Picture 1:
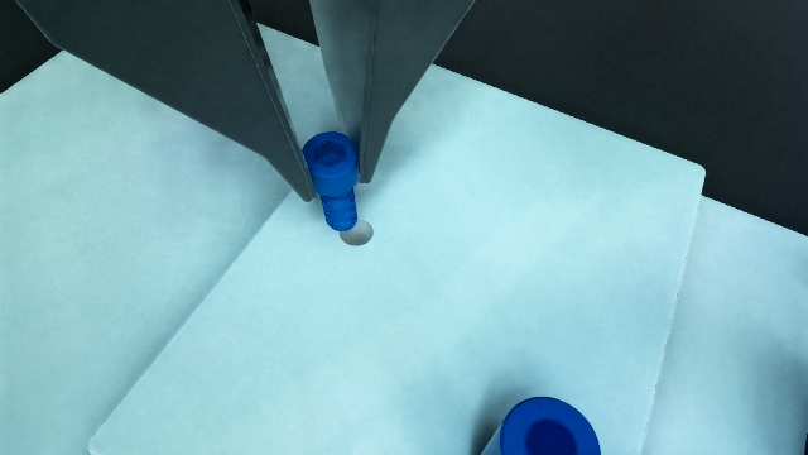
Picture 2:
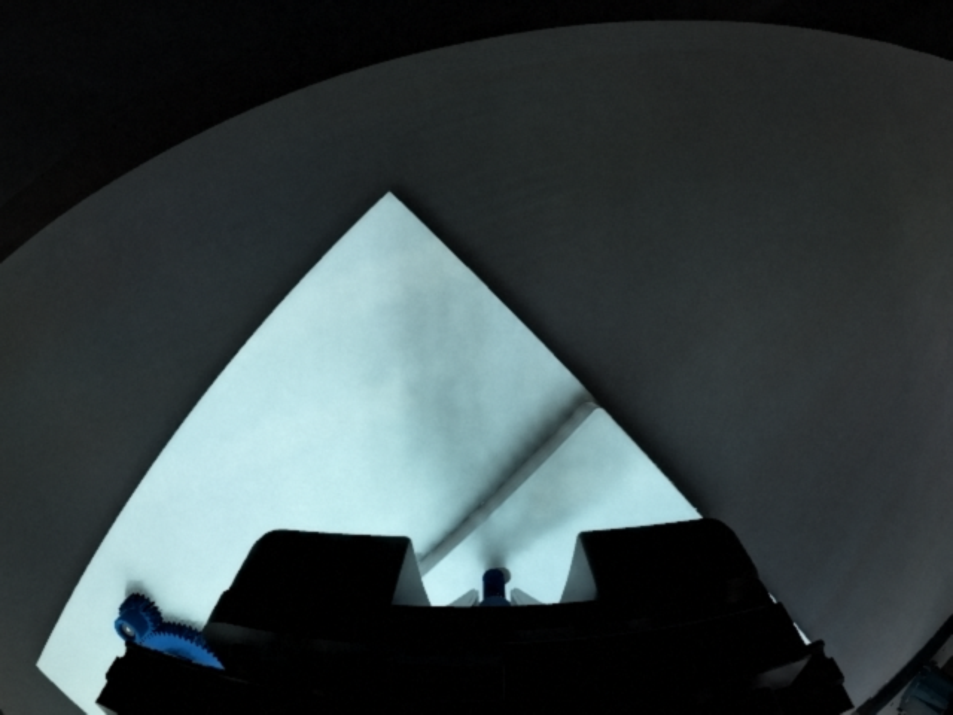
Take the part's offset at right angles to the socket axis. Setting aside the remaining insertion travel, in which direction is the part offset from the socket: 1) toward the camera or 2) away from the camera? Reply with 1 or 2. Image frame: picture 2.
1
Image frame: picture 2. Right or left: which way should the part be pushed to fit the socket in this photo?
It should be pushed to the right.
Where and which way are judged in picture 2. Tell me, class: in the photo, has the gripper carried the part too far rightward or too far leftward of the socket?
It has carried it too far leftward.
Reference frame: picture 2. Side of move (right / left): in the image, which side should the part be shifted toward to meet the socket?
Right
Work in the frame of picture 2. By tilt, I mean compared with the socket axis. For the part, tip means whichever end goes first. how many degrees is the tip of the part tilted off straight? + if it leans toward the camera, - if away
+2.4°
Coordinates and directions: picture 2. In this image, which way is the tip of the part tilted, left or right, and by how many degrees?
Right, 7.9 degrees
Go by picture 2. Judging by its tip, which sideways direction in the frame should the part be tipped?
Left
